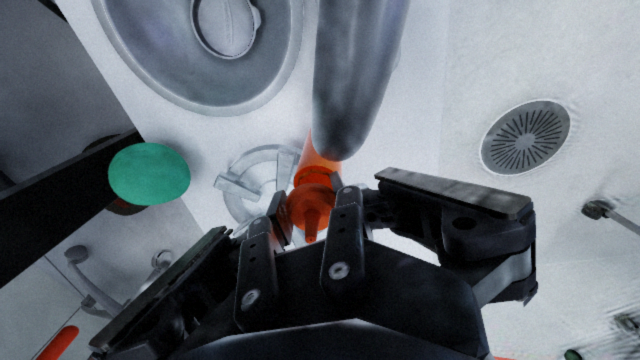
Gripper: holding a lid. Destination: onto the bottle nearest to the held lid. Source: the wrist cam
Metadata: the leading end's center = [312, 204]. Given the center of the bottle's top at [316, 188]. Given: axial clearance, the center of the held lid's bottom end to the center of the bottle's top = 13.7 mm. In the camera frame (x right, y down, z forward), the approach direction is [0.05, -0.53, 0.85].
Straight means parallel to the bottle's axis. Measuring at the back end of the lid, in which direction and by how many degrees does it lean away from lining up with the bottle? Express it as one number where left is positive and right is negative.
-5°
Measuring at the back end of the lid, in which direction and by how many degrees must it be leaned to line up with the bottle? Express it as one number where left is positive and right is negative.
+5°
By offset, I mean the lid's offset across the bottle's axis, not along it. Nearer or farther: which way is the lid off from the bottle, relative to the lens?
Farther
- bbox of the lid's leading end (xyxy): [286, 181, 338, 223]
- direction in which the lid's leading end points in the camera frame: [-0.04, -0.53, 0.85]
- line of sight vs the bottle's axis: 34°
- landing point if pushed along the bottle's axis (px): [313, 192]
